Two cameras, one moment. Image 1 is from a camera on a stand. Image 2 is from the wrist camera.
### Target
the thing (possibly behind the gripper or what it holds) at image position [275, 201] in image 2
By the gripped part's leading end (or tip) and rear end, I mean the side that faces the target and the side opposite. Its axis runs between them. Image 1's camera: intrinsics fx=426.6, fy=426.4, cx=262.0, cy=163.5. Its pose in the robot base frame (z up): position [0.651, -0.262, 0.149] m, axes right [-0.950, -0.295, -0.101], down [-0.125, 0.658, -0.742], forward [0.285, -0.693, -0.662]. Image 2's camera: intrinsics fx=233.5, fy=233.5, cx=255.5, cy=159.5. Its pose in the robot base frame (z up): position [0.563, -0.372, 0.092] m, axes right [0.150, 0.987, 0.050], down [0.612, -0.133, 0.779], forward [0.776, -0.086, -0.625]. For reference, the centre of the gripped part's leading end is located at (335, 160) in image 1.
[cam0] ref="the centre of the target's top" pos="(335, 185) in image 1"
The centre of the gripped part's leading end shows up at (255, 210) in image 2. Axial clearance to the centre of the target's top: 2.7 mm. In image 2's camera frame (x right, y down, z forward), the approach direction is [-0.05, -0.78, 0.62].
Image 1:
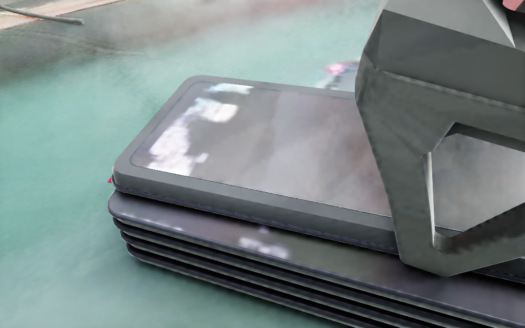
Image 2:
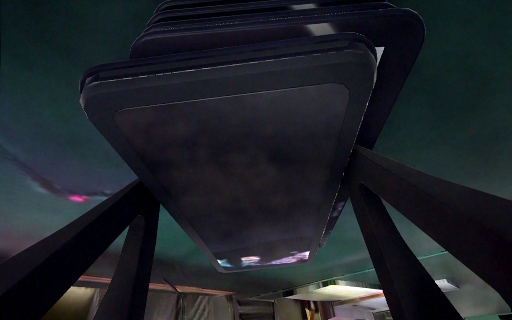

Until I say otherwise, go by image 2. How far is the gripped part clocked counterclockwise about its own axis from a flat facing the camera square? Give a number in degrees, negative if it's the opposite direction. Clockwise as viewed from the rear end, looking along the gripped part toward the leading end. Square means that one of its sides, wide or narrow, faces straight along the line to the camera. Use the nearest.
3.4

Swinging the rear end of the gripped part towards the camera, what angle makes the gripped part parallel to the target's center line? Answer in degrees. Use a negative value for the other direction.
-0.4

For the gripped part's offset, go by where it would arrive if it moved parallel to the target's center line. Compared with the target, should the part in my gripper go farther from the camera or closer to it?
It should go closer to the camera.

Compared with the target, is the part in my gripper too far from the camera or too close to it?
It's too far from the camera.

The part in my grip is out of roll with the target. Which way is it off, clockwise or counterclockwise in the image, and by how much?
Counterclockwise, by 1.6°.

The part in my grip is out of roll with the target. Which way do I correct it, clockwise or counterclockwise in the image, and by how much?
Clockwise, by 1.6°.

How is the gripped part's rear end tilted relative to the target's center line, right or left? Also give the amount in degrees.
Right, 1.3 degrees

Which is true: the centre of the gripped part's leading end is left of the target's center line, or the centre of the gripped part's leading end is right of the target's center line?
Left

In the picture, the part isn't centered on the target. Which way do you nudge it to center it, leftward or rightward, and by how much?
Rightward, 10.8 mm

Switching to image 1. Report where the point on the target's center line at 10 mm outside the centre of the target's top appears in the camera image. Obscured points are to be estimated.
(335, 165)

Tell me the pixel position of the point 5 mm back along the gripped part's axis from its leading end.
(335, 150)

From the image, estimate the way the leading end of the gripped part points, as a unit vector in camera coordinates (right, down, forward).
[0.10, 0.73, 0.68]

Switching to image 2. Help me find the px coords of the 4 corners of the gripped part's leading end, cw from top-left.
(62, 66), (385, 24), (313, 253), (217, 263)

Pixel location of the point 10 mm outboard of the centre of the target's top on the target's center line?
(277, 219)

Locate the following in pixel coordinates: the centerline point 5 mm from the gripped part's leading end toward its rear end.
(256, 219)

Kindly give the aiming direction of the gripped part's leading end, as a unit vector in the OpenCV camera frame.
[-0.07, -0.77, 0.63]

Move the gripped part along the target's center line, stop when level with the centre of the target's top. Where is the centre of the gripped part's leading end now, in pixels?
(255, 205)

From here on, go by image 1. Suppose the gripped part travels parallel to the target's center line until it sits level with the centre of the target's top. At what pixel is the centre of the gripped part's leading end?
(335, 165)

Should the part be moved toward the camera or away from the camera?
toward the camera

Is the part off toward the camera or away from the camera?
away from the camera
